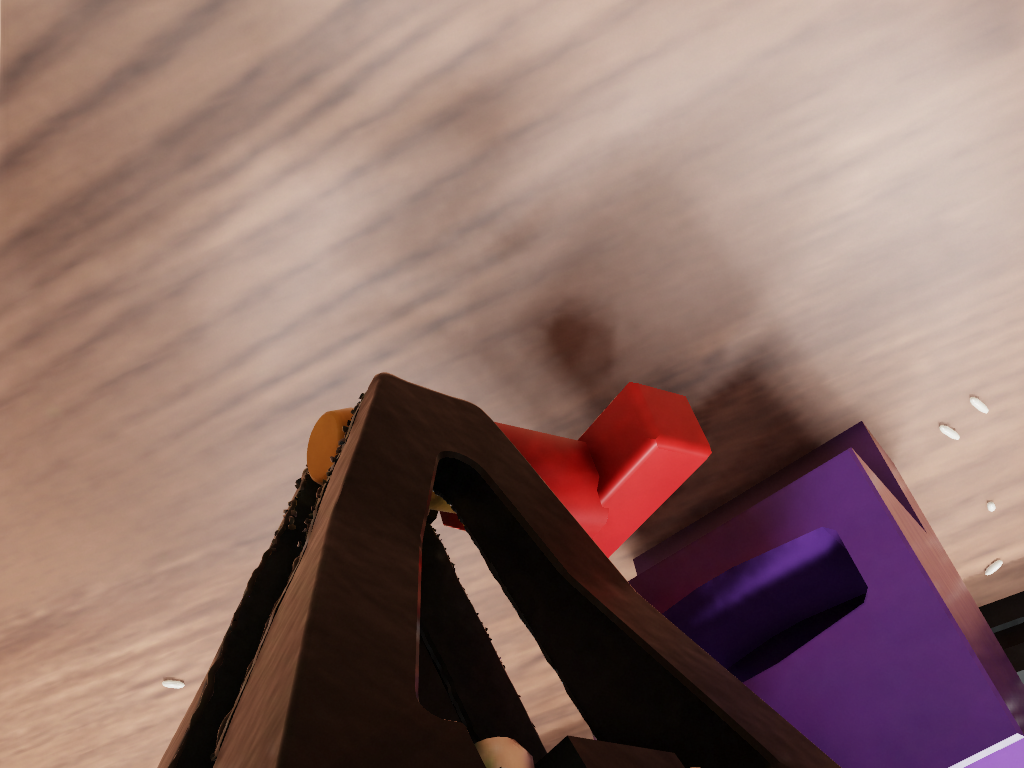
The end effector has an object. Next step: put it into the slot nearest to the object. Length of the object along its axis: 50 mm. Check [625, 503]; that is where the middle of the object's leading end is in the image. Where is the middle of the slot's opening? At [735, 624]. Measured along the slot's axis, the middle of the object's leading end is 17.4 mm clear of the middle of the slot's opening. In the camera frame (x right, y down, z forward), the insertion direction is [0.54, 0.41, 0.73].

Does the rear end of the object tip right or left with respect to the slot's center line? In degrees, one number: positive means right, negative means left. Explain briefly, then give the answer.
Leading end at [625, 503]
50 mm back along its center line: [324, 446]
If it were straight, that would be at [424, 359]
The difference has a component of 121.8 px left
At about 6.83 px/mm, that's 121.8 / 6.83 = 17.8 mm
Its rear end leans asin(17.8 / 50) = 21° that way, so its leading end points right
Answer: -21

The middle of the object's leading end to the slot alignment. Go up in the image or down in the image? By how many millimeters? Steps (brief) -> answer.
Leading end at [625, 503], slot at [735, 624]
Gap along the axis ≈ 17.4 mm
Pushed straight in, it lands at [676, 540]
Its miss has a component of 94.4 px up in the image
Scale that way ≈ 6.19 px/mm
Offset = 94.4 / 6.19 = 15.3 mm
Answer: down, 15.3 mm

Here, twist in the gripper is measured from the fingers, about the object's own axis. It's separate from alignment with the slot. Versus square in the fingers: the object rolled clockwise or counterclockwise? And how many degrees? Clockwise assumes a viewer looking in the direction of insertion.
0°

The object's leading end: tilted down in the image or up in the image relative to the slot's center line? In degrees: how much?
up, 6°

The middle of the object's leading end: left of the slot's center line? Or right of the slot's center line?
left

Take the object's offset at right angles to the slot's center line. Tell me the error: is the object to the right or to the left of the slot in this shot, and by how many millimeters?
To the left, 8.6 millimeters
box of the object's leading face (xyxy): [543, 390, 721, 609]
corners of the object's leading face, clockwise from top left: [689, 390], [721, 454], [565, 609], [543, 546]
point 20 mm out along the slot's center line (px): [677, 586]
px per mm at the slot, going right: 6.3
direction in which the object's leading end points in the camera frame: [0.80, 0.20, 0.56]
